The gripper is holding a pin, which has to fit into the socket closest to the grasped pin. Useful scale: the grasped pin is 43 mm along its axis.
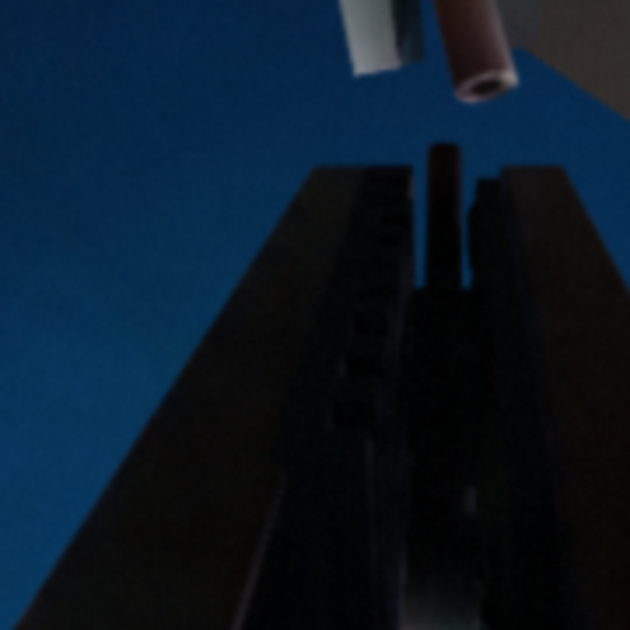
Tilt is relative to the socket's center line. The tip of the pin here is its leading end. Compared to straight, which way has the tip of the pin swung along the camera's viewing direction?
Away from the camera

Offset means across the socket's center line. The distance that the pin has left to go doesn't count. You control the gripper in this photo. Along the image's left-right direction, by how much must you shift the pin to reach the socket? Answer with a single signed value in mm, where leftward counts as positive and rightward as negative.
-5 mm

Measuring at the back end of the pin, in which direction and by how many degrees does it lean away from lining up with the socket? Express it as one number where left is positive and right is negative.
+11°

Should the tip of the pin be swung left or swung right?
It should be swung left.
